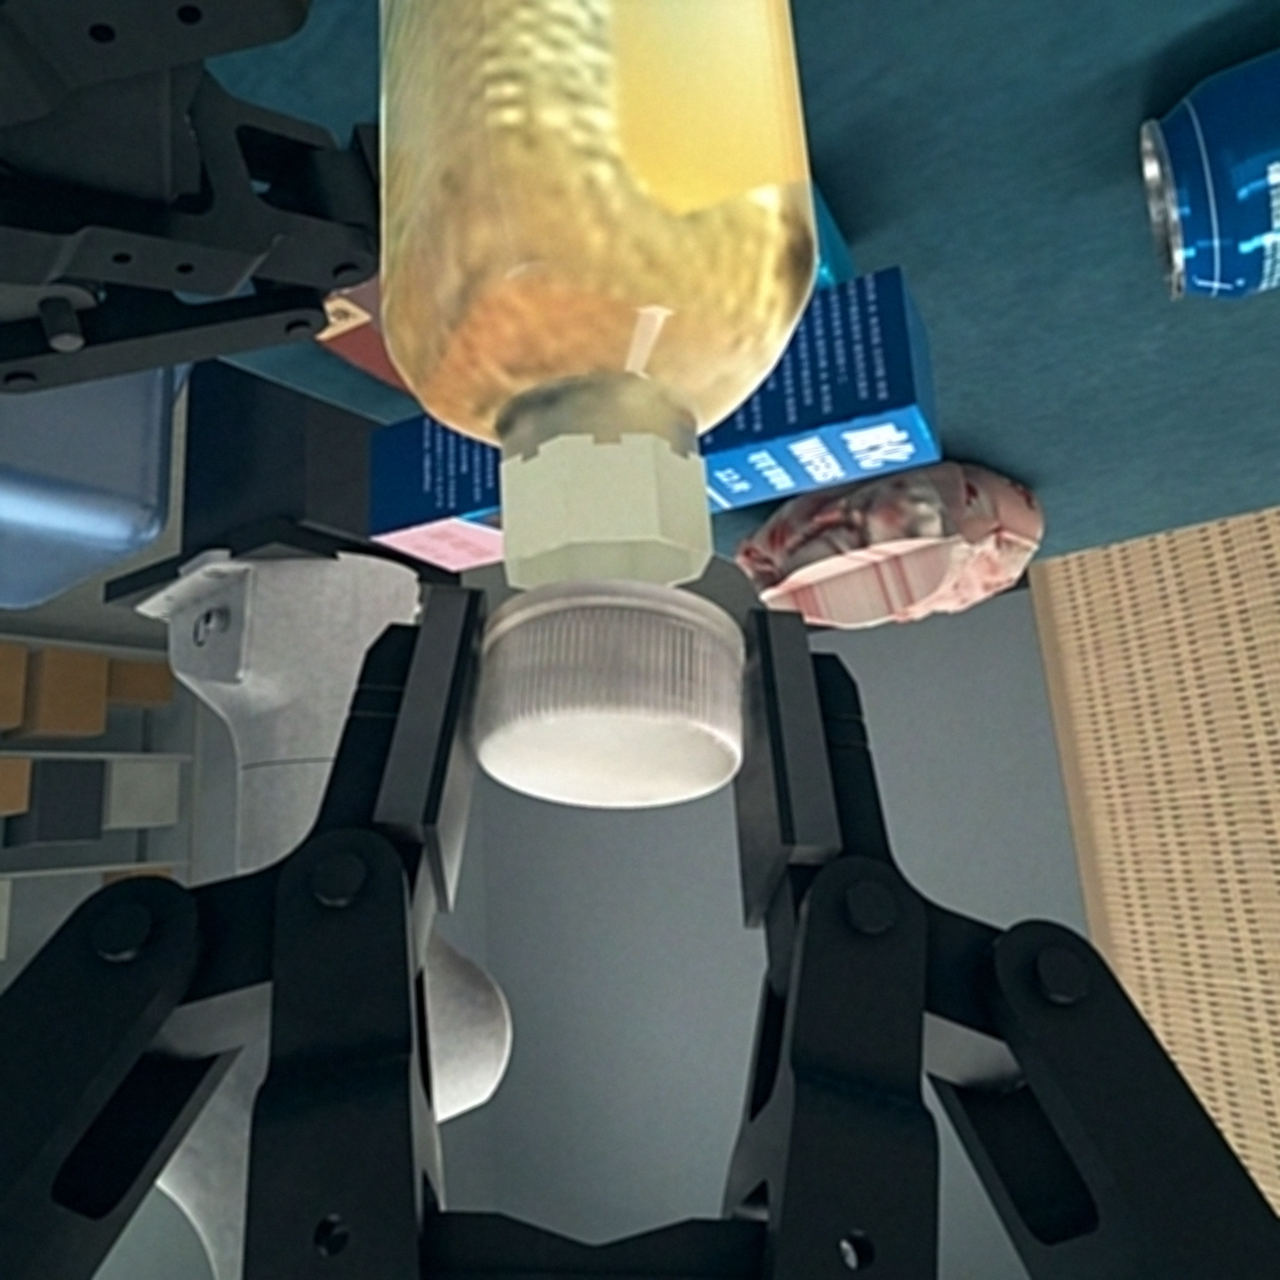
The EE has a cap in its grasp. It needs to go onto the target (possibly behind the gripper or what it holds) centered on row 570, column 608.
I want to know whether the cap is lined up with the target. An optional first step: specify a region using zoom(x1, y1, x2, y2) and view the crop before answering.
zoom(400, 460, 810, 870)
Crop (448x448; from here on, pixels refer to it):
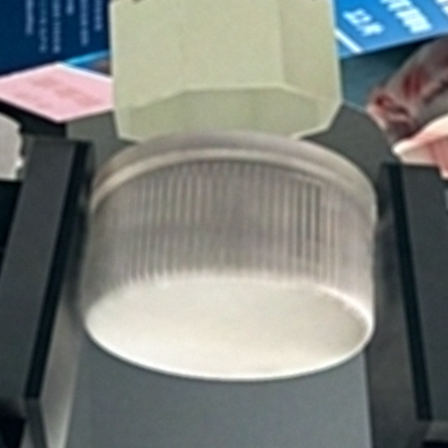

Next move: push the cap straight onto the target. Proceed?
No. Tilt the cap's rear end 5.5° to the right and 16.9° further from the camera, pivoting on its leading end. Then slide it straight on.

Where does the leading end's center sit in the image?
(233, 204)

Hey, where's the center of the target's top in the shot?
(227, 120)

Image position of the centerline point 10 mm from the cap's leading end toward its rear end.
(230, 275)

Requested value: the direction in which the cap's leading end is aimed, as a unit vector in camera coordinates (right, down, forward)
[0.02, -0.87, 0.49]

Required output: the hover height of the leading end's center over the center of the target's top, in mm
11.5

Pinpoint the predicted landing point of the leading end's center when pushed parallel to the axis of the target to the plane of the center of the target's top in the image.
(227, 120)
